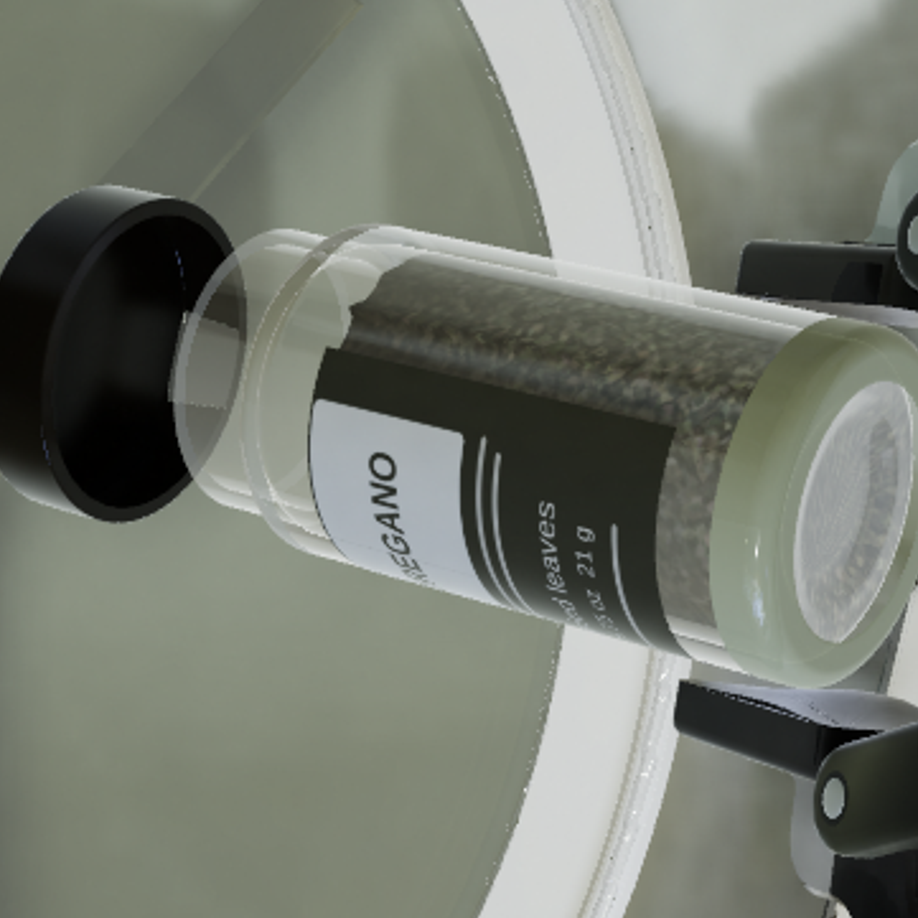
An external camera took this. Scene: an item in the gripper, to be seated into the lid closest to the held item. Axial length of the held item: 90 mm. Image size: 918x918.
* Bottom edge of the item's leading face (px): (232, 506)
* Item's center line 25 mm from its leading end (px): (418, 405)
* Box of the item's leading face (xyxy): [173, 230, 352, 507]
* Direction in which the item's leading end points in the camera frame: [-0.80, -0.20, 0.56]
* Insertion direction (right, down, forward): [-0.82, -0.21, 0.53]
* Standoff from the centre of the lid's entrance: 18.2 mm
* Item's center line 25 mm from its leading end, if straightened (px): (422, 408)
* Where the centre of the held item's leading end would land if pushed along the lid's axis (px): (158, 342)
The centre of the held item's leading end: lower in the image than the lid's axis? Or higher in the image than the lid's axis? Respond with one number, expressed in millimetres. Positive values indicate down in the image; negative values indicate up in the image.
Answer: -2.9
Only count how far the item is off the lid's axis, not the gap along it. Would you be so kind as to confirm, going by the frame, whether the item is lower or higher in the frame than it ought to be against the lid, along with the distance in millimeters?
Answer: Higher, 2.9 mm
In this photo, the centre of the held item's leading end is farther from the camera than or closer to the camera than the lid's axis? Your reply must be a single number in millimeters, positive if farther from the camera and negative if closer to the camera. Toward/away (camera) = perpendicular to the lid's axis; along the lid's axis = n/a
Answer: 0.9
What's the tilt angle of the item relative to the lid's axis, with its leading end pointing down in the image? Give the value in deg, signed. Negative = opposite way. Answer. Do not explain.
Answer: 0
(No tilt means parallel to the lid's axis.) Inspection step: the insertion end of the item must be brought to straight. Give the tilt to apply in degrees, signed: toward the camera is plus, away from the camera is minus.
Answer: 3°
